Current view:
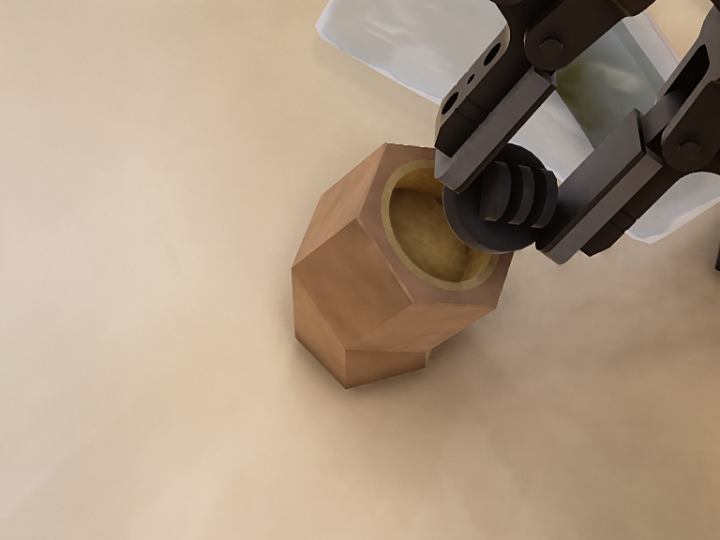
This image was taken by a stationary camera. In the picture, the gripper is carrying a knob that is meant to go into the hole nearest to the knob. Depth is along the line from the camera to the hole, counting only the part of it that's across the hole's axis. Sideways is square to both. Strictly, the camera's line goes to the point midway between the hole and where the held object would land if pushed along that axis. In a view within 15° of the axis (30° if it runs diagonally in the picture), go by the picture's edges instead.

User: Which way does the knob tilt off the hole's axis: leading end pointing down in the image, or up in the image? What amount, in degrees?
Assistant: 9° up
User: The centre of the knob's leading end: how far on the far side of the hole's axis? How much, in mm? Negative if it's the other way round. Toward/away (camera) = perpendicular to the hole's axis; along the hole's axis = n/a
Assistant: 9.9
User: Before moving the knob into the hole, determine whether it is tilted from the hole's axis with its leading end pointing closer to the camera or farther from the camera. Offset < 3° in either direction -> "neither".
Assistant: Farther
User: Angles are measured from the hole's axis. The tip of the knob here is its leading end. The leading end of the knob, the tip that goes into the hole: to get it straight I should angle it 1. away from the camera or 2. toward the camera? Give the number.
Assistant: 2
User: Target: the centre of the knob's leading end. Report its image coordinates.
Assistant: x=491, y=200
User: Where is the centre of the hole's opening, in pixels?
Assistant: x=441, y=224
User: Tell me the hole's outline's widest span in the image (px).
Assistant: 124
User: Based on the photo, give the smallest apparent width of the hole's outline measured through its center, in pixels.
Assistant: 92
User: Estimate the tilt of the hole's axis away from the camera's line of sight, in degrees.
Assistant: 42
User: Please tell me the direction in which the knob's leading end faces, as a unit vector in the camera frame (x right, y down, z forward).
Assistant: [-0.36, 0.07, 0.93]
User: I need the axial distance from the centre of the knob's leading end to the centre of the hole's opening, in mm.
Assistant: 9.0
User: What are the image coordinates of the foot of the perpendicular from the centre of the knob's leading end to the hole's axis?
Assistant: x=462, y=209
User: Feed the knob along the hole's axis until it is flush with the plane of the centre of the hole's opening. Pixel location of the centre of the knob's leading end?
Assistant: x=471, y=214
